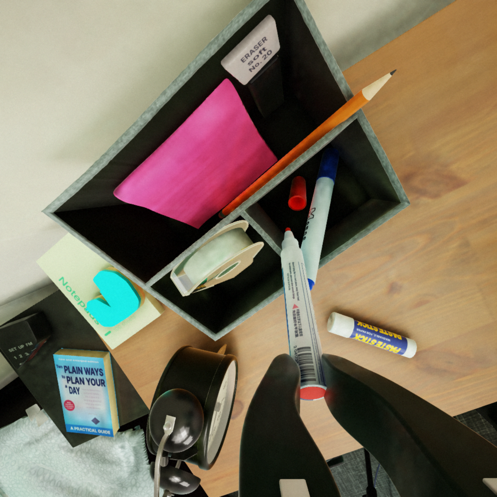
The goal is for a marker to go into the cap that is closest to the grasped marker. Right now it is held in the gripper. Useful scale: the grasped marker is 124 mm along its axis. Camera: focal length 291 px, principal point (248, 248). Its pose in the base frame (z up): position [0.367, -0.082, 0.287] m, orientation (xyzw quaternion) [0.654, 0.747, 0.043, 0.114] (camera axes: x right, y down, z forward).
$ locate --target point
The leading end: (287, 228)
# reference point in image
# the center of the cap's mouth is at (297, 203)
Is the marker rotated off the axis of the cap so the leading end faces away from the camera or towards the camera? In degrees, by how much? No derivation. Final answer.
away, 2°

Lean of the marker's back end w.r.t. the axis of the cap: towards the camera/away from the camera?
towards

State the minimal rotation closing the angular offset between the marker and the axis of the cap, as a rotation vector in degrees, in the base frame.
[7, 3, -4]

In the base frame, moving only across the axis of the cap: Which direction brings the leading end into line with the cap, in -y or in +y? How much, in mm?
+y, 5.5 mm

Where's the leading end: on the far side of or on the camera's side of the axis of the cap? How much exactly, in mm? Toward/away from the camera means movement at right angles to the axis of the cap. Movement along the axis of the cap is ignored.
far side, 4.4 mm

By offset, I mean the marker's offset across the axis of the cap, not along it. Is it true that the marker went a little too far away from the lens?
Yes

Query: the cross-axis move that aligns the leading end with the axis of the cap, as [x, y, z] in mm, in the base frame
[-4.2, 5.5, 2.5]

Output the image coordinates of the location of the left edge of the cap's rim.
(289, 202)

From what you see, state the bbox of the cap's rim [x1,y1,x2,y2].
[289, 197, 304, 209]

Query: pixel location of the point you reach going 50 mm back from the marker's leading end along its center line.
(294, 275)

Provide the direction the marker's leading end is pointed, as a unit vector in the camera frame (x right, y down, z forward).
[0.02, -0.65, 0.76]

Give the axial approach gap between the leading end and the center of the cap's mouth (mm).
29.4 mm

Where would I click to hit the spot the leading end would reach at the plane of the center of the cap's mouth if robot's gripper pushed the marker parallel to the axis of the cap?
(289, 207)

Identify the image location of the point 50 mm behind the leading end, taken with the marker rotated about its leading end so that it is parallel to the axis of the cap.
(283, 276)
